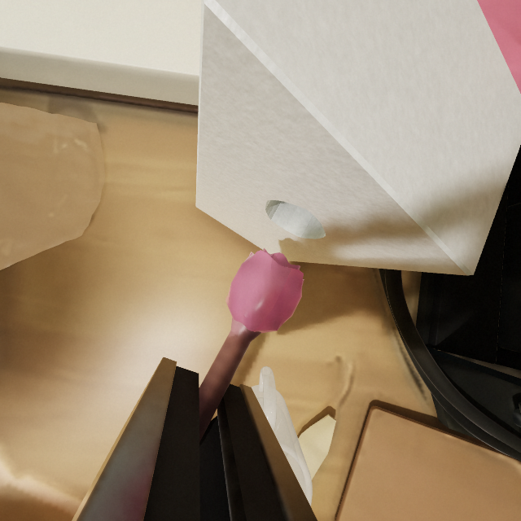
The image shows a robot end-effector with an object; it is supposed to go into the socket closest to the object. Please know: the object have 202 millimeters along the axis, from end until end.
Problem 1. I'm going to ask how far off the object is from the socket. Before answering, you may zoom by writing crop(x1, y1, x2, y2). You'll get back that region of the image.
crop(110, 130, 400, 420)
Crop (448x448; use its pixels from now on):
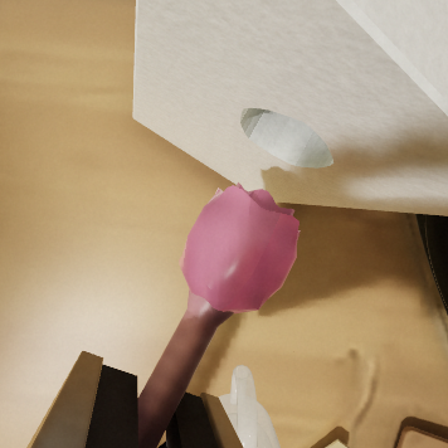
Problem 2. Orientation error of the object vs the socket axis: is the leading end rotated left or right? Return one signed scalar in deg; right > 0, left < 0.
0
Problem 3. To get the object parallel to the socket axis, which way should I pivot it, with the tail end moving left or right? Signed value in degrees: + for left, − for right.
0
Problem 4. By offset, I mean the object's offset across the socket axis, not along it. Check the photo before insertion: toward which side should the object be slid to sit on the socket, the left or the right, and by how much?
The left, 2 mm
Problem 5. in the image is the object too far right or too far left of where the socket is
too far right
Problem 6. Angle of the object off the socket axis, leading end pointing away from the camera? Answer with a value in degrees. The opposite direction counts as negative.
-1
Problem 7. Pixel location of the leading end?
(265, 197)
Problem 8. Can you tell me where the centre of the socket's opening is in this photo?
(283, 141)
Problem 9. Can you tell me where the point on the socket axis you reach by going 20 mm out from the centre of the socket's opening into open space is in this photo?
(237, 226)
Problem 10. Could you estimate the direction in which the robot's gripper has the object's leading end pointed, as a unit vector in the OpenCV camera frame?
[0.47, -0.87, 0.13]
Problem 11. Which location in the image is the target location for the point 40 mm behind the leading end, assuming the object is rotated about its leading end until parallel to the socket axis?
(163, 388)
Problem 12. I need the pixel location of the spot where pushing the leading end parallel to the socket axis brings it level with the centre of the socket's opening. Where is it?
(293, 146)
